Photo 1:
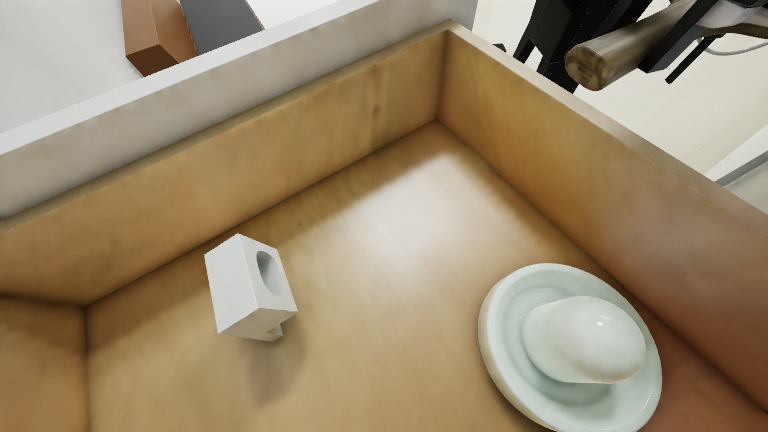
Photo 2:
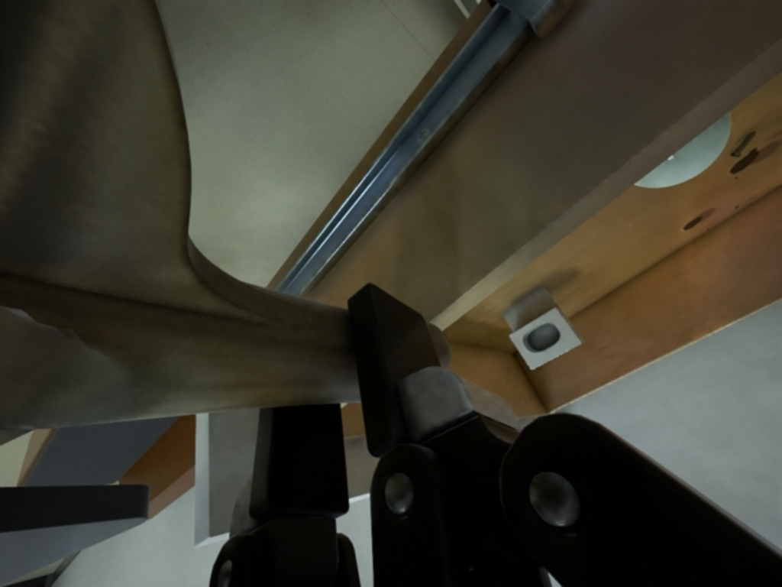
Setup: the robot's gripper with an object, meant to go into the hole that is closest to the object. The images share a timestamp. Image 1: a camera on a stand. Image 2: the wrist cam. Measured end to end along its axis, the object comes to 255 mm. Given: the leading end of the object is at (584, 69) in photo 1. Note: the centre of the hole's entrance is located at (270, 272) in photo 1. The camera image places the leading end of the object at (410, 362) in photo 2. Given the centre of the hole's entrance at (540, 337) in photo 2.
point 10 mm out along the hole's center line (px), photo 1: (283, 264)
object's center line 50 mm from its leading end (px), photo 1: (655, 35)
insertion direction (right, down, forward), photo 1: [-0.84, 0.54, 0.04]
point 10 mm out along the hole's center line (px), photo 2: (538, 338)
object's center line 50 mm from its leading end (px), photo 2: (300, 354)
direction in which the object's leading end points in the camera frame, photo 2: [0.54, 0.21, 0.81]
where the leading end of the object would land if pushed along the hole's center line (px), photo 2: (537, 338)
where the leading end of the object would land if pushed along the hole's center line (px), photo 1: (270, 269)
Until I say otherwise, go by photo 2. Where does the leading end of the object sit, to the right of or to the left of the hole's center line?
left
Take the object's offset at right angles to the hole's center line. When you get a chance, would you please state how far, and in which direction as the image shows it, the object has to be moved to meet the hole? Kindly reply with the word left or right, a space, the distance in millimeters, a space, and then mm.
right 3.0 mm
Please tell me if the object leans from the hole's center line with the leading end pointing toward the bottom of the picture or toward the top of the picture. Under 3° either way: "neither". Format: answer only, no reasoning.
down
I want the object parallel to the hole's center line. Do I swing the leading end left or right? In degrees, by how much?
right, 1°
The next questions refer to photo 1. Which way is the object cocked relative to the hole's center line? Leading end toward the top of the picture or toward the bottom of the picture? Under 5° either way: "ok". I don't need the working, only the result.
up
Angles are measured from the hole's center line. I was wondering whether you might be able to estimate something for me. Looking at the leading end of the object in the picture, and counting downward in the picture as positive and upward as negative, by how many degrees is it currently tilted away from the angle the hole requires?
-7°
